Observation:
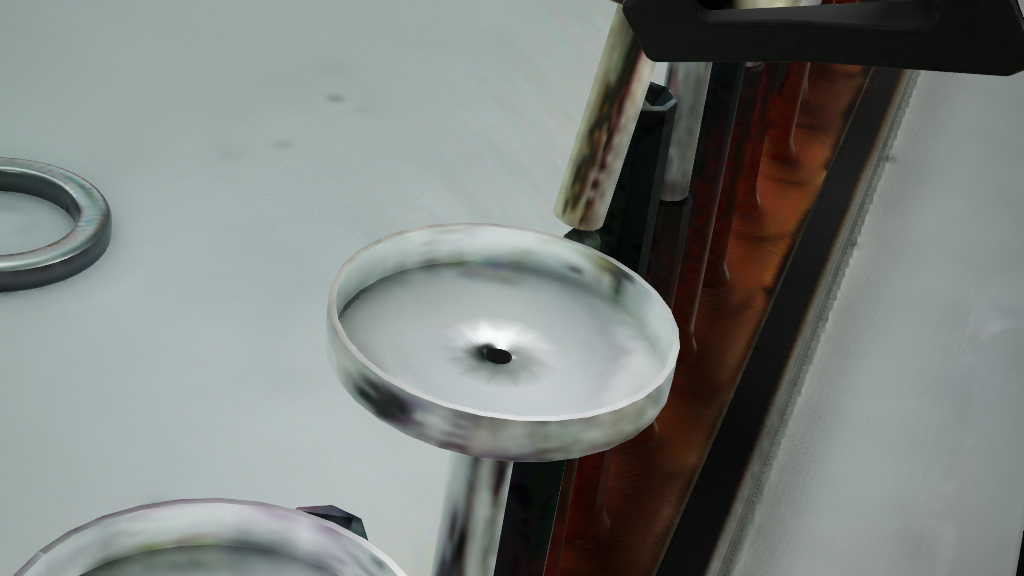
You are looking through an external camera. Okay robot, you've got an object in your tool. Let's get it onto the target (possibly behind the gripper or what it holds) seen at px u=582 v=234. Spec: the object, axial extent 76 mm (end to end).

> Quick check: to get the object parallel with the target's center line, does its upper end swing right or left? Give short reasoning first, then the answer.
Bottom at (578, 216)
30 mm back along its center line: (613, 106)
If it were straight, that would be at (595, 103)
The difference has a component of 18.0 px right
At about 4.34 px/mm, that's 18.0 / 4.34 = 4.1 mm
Its upper end leans asin(4.1 / 30) = 8° that way, so its bottom points left
=> Left
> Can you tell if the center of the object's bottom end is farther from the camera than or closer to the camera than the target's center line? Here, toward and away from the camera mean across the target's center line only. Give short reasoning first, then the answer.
Bottom at (578, 216), target at (582, 234)
Gap along the axis ≈ 3.4 mm
Pushed straight on, it lands at (576, 228)
Its miss has a component of 5.1 px farther from the camera
Scale that way ≈ 2.04 px/mm
Offset = 5.1 / 2.04 = 2.5 mm
=> Farther
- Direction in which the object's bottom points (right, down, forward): [-0.25, 0.83, 0.50]
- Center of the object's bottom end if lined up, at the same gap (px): (584, 222)
